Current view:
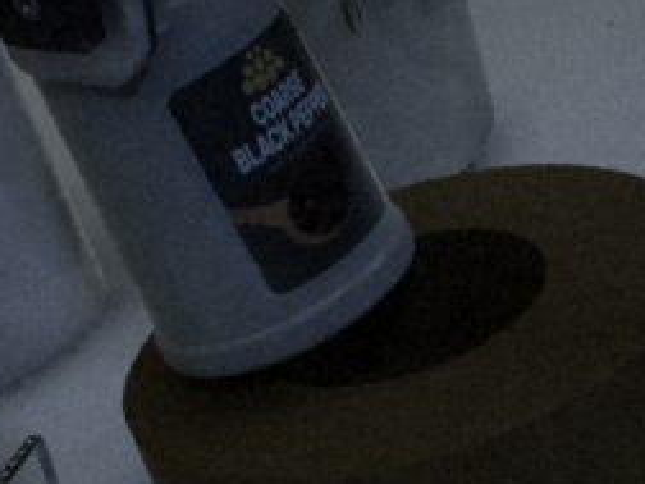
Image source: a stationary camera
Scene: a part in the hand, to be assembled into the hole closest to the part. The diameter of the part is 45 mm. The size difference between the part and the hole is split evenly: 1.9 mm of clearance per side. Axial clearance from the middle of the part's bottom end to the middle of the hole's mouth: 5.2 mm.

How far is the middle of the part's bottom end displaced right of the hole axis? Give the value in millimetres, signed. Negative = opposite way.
-16.6

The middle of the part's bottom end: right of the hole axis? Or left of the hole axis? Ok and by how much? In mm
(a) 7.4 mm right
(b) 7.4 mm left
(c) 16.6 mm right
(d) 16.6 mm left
d

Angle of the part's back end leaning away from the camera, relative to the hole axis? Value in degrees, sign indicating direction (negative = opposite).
+2

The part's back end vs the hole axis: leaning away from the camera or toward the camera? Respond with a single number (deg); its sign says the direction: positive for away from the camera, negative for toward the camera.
+2

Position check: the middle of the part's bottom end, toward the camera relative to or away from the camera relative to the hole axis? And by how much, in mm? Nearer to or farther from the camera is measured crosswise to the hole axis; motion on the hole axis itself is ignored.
3.6 mm away
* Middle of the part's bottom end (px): [289, 301]
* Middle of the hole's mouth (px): [398, 303]
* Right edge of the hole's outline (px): [543, 252]
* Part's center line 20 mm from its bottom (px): [236, 194]
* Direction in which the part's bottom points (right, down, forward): [0.43, 0.75, 0.49]
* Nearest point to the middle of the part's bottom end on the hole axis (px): [389, 275]
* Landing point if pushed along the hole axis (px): [299, 328]
